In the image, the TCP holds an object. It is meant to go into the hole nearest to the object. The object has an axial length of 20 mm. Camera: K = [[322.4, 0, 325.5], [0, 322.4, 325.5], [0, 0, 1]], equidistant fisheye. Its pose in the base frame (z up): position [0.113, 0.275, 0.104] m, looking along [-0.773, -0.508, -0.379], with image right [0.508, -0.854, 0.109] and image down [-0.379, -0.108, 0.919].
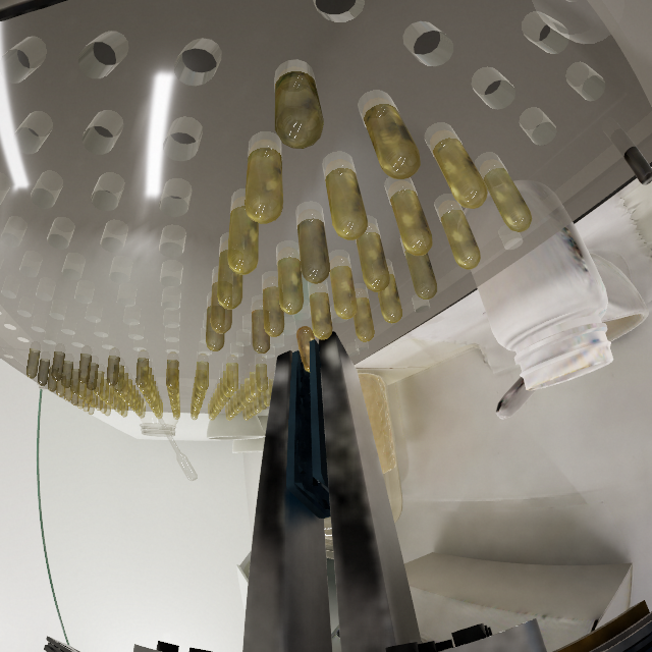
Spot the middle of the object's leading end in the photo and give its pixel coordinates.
(303, 328)
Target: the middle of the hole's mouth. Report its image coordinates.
(301, 316)
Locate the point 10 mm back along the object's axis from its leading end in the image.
(308, 349)
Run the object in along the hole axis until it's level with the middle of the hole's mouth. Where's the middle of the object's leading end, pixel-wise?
(302, 318)
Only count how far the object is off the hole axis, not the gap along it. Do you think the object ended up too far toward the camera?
No
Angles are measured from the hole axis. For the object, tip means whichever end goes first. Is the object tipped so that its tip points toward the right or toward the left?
Its tip points toward the left.
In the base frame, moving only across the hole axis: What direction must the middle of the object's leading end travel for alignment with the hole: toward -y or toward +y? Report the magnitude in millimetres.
1.0 mm +y
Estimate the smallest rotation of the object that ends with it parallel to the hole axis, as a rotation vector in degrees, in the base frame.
[6, -23, 0]
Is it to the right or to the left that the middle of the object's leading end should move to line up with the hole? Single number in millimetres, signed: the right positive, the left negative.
-0.2
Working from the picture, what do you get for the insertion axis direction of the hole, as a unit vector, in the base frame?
[0.00, 0.00, -1.00]
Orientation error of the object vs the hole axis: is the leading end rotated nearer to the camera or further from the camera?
further
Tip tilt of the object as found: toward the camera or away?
As found, the tip is tilted 23° away from the camera.
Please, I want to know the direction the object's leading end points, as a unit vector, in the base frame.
[-0.38, -0.10, -0.92]
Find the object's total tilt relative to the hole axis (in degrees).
23
